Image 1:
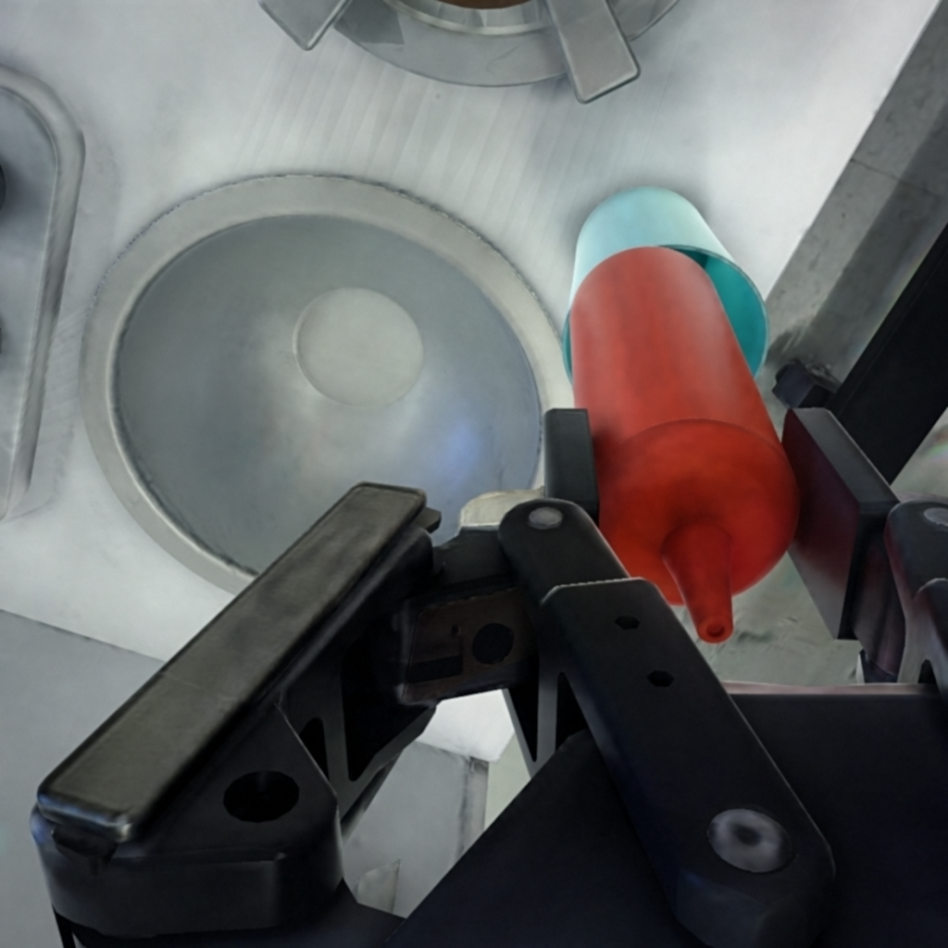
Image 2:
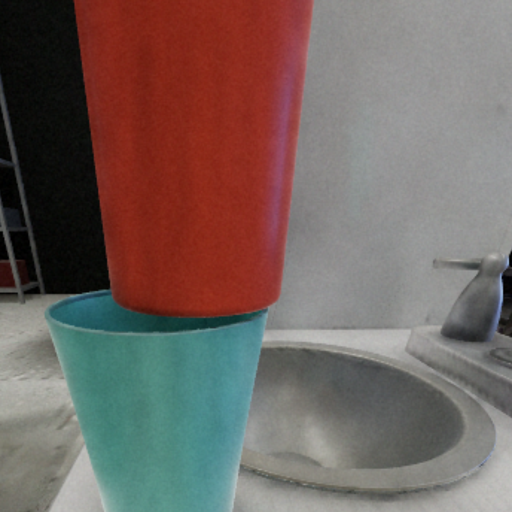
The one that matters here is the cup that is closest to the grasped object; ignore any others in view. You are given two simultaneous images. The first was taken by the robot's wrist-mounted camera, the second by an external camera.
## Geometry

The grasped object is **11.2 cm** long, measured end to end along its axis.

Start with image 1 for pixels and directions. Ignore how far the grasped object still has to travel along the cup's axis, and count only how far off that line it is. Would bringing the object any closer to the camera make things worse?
Yes
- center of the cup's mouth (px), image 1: [664, 344]
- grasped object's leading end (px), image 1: [643, 315]
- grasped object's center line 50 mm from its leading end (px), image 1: [666, 416]
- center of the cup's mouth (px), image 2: [159, 302]
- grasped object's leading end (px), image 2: [196, 299]
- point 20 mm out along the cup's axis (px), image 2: [153, 198]
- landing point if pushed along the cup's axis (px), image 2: [196, 308]
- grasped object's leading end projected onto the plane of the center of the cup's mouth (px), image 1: [642, 312]
